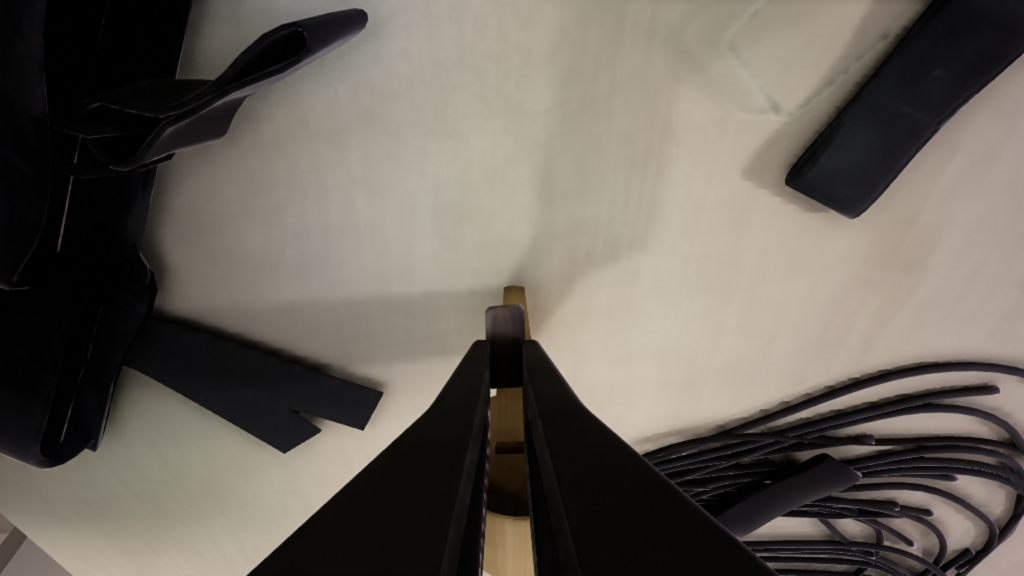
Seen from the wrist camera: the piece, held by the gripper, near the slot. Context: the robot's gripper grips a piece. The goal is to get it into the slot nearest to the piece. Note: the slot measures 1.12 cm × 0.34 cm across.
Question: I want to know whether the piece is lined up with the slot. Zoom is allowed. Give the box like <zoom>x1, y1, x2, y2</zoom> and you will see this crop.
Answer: <zoom>420, 300, 640, 520</zoom>
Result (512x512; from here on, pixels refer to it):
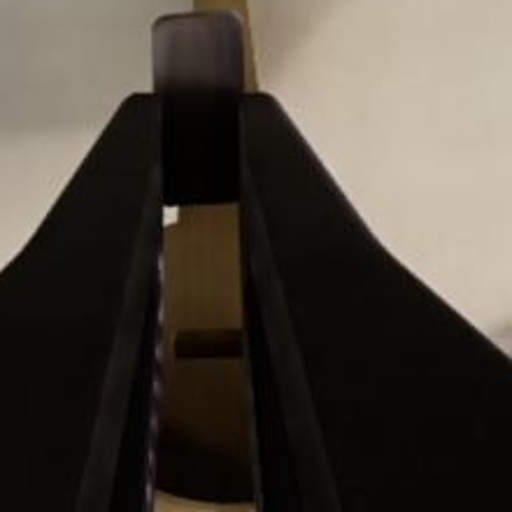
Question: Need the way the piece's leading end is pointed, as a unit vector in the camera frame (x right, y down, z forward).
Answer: [0.03, 0.93, 0.36]
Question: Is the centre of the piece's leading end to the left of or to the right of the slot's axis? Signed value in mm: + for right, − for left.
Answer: -3
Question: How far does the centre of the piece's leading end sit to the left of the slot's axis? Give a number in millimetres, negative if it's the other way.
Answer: 3
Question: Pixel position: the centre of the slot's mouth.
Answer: [230, 343]
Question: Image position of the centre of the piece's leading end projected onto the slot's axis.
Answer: [229, 276]
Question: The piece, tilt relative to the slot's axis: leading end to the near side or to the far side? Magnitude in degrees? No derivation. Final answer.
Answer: near side, 17 degrees
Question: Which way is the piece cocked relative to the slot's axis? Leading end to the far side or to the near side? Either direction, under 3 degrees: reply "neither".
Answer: near side
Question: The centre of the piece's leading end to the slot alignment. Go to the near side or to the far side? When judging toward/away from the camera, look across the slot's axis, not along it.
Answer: near side
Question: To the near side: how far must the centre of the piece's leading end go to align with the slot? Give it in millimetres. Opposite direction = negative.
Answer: 9
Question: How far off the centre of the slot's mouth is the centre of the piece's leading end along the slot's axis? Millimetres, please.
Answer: 10 mm
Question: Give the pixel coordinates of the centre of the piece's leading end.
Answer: [200, 201]
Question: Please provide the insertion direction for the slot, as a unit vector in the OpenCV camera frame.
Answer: [0.02, 0.79, 0.61]
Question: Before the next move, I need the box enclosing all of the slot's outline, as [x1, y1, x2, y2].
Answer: [172, 327, 288, 359]
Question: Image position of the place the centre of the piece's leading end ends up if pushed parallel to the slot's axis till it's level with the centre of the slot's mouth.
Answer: [203, 268]
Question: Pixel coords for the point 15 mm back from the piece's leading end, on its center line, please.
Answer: [195, 63]
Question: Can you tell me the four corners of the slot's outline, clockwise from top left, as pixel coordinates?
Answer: [173, 330], [286, 327], [288, 356], [172, 359]
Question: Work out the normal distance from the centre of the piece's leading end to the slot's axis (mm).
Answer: 10 mm
